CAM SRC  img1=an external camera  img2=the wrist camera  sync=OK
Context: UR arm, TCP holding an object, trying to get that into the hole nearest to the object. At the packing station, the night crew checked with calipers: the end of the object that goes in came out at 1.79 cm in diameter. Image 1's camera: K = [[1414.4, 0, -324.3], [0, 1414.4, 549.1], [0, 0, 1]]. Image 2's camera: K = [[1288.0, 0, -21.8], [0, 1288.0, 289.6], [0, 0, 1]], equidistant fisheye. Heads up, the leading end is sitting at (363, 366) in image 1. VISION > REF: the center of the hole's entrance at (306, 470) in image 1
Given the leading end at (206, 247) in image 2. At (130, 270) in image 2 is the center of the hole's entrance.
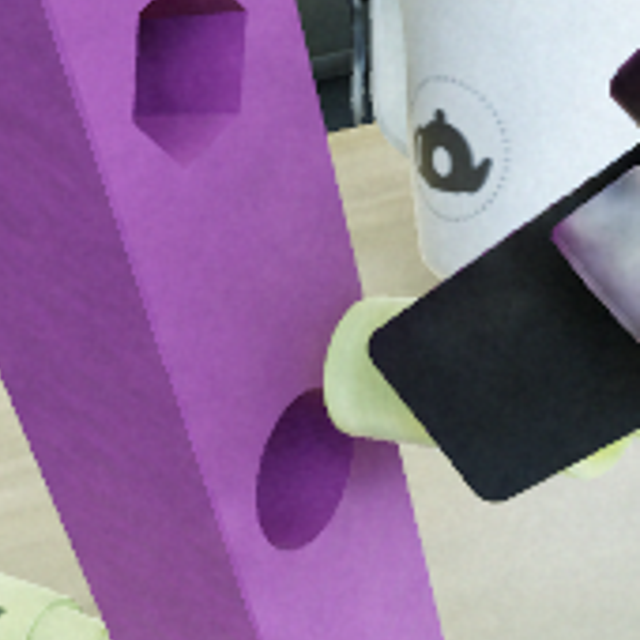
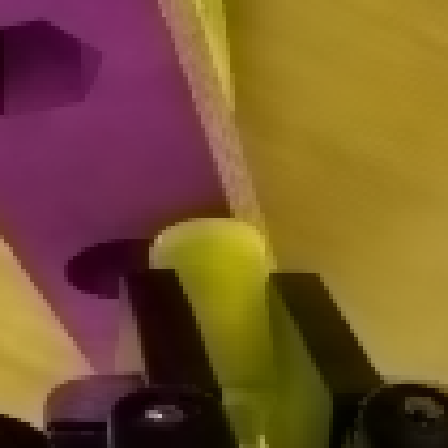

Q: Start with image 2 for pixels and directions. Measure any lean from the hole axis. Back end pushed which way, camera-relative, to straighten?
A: Away from the camera.
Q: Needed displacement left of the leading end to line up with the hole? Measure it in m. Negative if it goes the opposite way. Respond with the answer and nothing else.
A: 0.0112
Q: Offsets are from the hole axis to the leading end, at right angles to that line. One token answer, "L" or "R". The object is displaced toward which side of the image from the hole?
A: R
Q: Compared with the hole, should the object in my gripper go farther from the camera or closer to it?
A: It should go farther from the camera.
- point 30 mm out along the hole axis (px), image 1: (587, 526)
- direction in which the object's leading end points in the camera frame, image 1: [-0.55, -0.19, 0.81]
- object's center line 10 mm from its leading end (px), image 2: (212, 309)
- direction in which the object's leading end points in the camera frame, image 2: [0.01, -0.87, 0.49]
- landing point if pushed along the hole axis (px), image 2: (205, 239)
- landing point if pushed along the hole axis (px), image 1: (353, 365)
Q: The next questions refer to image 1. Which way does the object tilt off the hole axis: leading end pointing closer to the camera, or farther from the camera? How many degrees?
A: 2° farther
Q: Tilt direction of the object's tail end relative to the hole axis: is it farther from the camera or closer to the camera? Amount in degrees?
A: 2° closer
